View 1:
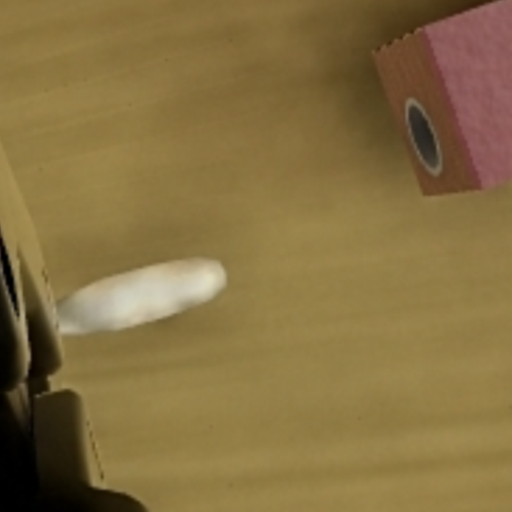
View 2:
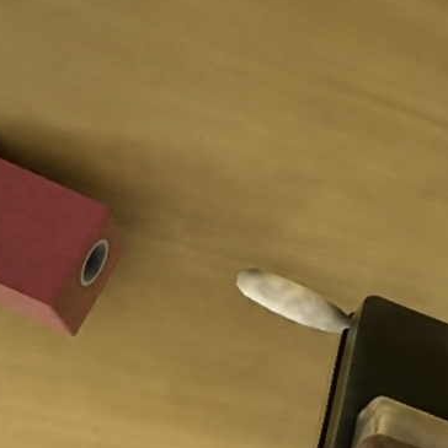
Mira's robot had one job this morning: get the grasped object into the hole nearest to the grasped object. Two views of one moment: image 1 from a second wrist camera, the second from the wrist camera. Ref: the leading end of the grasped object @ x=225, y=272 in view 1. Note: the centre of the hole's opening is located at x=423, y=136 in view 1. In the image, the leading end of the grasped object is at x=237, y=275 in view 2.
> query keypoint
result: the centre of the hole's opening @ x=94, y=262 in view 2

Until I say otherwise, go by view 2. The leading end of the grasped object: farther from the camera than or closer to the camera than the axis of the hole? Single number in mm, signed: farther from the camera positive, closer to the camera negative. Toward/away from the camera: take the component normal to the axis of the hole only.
-5.0

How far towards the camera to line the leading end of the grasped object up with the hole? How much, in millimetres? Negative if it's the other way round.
-5.0

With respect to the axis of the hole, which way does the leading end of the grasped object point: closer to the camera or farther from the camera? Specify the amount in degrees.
closer, 4 degrees
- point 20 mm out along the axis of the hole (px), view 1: x=258, y=194
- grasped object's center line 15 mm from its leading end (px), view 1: x=101, y=306
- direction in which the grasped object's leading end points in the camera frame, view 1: [0.96, -0.27, 0.05]
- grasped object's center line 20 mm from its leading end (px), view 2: x=339, y=322
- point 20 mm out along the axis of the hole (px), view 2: x=194, y=307
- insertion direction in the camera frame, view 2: [-0.91, -0.41, -0.02]
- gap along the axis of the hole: 25.5 mm
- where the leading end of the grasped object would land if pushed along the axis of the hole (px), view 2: x=104, y=215
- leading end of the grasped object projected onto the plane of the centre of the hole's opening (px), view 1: x=429, y=200

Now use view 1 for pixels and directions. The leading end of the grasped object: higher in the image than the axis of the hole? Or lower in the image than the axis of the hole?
lower

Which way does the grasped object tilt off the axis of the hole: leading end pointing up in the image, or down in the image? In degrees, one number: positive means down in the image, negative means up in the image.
+4

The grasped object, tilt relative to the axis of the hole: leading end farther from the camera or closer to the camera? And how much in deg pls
closer, 1 degree

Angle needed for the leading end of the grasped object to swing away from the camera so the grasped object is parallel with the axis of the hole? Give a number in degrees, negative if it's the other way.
+1
